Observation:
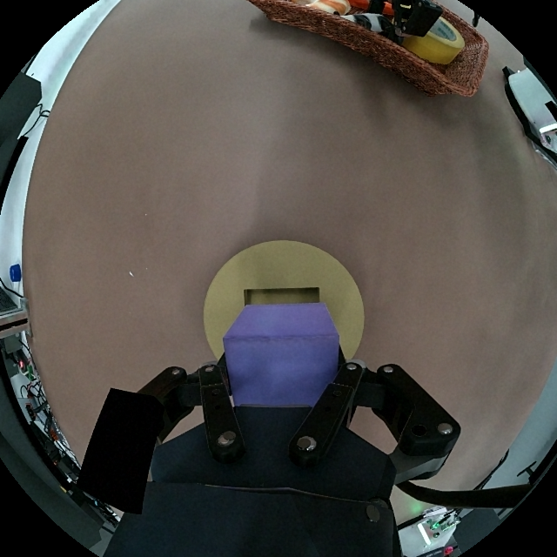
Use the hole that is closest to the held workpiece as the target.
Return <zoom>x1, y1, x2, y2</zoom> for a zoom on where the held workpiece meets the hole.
<zoom>230, 250, 370, 390</zoom>
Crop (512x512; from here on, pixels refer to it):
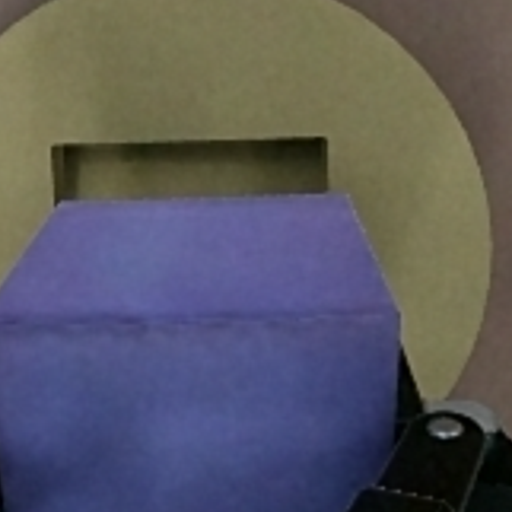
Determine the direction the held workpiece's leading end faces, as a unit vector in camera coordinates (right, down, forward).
[0.07, -0.17, 0.98]
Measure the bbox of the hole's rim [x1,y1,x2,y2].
[50, 136, 328, 398]
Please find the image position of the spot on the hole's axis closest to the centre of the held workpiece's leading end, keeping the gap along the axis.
(188, 309)
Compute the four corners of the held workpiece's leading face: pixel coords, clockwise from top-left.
(57, 200), (347, 191), (342, 443), (83, 447)
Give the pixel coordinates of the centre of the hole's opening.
(193, 276)
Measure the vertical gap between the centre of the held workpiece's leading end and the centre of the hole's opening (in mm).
22.4
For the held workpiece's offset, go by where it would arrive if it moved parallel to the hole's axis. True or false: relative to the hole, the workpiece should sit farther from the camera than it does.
False
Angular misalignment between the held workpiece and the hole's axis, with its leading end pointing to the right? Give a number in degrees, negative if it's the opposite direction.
0
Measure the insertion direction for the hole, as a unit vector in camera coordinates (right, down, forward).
[0.06, -0.12, 0.99]
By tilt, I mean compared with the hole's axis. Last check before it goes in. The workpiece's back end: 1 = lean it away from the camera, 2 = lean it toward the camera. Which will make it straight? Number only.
2
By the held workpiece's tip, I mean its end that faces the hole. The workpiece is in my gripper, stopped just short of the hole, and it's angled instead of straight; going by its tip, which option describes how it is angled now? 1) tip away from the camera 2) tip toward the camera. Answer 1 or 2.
2
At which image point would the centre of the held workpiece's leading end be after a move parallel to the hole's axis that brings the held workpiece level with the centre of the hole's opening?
(210, 296)
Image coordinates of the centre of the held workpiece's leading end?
(207, 331)
